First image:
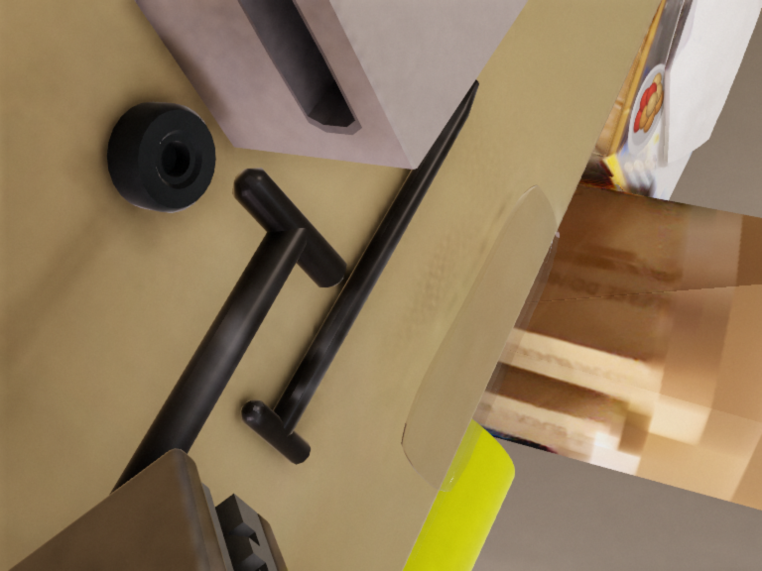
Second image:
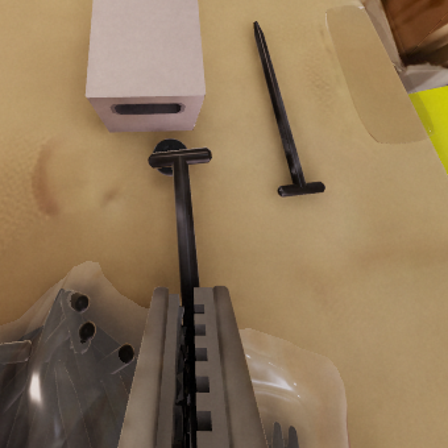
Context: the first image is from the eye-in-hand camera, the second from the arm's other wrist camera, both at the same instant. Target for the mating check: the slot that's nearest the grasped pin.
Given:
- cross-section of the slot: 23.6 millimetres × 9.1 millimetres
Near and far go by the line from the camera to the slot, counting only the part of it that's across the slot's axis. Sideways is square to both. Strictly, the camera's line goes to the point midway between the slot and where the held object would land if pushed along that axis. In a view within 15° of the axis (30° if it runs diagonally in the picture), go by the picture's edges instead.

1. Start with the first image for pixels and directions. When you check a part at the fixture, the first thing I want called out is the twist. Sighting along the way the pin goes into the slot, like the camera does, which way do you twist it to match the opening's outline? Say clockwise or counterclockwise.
clockwise

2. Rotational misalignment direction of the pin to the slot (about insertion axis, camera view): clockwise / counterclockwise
counterclockwise

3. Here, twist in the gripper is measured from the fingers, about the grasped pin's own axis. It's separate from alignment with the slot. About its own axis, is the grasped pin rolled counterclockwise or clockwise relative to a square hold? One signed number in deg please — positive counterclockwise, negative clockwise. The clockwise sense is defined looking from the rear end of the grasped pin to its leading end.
3

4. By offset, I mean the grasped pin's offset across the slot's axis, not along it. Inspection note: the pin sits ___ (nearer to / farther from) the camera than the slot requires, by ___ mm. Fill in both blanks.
Farther from, 0.8 mm

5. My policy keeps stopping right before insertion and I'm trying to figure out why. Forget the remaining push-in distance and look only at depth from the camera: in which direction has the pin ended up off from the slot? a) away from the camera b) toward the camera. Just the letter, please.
a

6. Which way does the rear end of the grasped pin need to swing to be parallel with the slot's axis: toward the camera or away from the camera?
away

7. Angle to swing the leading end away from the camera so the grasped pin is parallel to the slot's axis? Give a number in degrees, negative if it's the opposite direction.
-3

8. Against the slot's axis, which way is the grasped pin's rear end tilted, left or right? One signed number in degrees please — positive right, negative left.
4

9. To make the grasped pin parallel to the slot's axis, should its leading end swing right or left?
right

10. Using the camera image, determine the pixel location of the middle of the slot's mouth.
(297, 58)

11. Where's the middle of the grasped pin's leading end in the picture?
(300, 215)

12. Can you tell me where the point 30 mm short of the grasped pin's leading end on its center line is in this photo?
(177, 425)

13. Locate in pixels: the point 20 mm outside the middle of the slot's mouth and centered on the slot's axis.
(209, 168)

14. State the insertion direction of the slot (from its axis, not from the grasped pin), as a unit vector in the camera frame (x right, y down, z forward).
[0.49, -0.77, 0.42]

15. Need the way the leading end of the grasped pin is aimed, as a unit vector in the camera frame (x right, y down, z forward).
[0.40, -0.80, 0.45]

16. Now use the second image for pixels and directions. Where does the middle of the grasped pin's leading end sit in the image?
(179, 150)

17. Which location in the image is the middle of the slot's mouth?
(148, 109)

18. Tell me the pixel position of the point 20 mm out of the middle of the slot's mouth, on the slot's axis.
(148, 164)

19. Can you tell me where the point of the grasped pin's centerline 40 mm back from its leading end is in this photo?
(191, 302)

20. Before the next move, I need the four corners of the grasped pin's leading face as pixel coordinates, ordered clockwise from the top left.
(147, 152), (210, 144), (210, 149), (150, 156)

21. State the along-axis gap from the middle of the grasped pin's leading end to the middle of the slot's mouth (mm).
17.4 mm

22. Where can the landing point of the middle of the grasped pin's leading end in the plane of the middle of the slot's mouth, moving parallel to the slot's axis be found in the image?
(176, 100)

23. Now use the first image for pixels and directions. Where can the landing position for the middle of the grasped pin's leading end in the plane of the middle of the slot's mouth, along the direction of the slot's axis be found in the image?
(369, 119)
